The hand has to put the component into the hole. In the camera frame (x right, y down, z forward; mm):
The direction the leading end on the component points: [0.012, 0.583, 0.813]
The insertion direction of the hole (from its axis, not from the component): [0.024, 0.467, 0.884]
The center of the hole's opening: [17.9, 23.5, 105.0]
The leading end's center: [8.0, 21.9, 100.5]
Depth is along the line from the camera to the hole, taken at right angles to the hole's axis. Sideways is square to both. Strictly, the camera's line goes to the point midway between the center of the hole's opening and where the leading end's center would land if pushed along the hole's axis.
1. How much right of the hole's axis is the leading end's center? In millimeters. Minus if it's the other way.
-8.9
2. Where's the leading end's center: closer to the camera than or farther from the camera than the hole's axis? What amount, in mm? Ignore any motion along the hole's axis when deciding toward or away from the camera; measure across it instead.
Closer, 4.1 mm
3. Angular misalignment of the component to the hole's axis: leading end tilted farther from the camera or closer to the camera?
Closer
